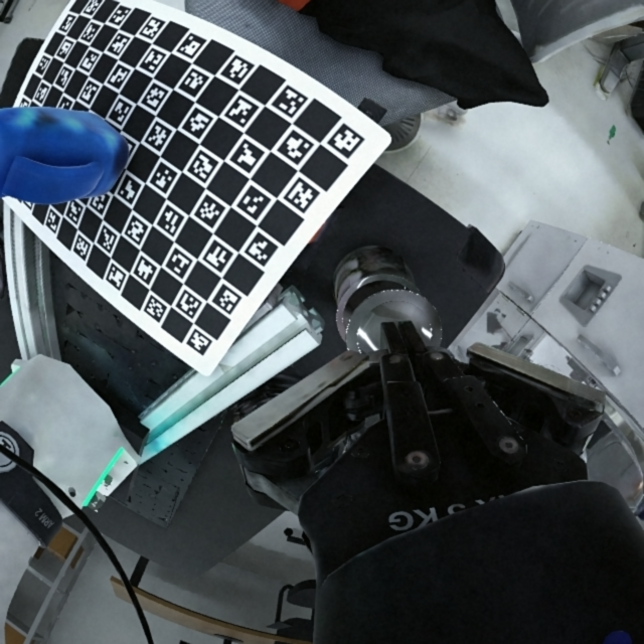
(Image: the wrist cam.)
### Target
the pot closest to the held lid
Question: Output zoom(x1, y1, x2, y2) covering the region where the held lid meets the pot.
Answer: zoom(300, 220, 470, 390)
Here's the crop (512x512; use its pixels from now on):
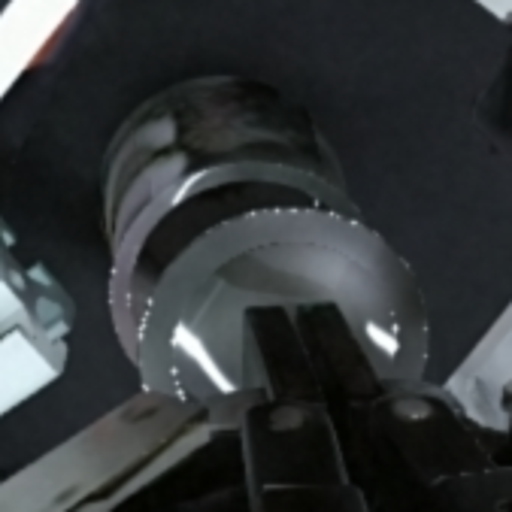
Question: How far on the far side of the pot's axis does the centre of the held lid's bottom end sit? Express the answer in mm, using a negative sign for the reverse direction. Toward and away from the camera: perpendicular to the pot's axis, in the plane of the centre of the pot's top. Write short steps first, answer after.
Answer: Leading end at (284, 348), pot at (248, 296)
Gap along the axis ≈ 13.2 mm
Pushed straight on, it lands at (276, 318)
Its miss has a component of 29.1 px further from the camera
Scale that way ≈ 4.56 px/mm
Offset = 29.1 / 4.56 = 6.4 mm
Final answer: 6.4
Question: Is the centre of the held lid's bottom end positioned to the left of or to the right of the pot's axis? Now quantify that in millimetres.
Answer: Right, 4.2 mm
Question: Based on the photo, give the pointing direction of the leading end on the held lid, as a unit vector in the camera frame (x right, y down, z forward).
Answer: [0.08, -0.34, 0.94]
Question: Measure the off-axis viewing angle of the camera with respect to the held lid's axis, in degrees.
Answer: 24 deg
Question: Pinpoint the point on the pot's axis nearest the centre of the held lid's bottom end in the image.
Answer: (255, 324)
